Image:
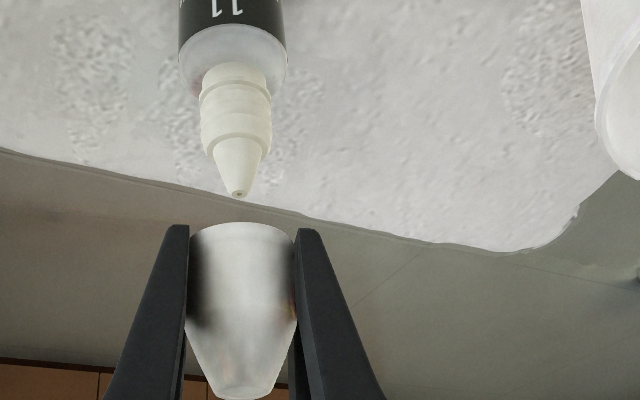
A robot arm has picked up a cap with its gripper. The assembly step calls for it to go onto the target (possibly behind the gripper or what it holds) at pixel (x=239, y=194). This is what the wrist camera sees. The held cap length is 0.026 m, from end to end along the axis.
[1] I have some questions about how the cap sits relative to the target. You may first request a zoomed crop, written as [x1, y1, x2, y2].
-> [70, 80, 390, 400]
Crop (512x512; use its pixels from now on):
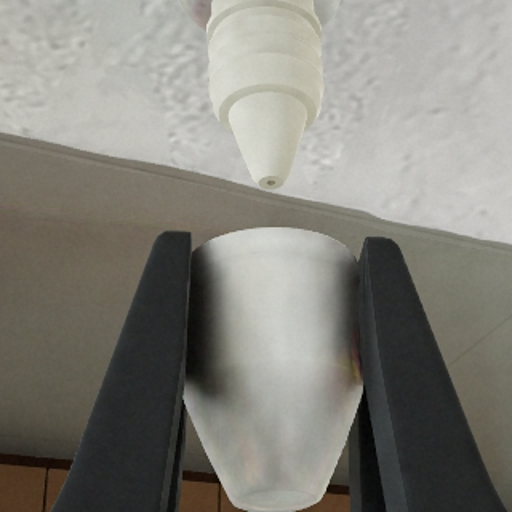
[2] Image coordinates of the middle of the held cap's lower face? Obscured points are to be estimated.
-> (270, 269)
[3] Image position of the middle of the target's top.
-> (270, 182)
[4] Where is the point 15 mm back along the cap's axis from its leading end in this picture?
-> (274, 399)
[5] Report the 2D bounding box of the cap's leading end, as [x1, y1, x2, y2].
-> [181, 226, 358, 308]
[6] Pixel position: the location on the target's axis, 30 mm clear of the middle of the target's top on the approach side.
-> (272, 438)
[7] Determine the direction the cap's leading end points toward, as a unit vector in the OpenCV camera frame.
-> [-0.08, -0.85, 0.52]
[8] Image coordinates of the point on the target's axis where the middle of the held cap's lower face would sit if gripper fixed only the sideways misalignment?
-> (271, 259)
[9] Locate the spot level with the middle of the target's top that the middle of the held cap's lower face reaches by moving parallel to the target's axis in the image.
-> (269, 194)
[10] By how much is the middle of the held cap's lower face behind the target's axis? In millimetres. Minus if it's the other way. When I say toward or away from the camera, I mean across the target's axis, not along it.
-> 2.4
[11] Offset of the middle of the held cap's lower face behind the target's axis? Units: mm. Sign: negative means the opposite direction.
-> 2.4
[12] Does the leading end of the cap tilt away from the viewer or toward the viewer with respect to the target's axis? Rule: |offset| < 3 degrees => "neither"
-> neither
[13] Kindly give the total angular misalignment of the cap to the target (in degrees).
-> 1.3
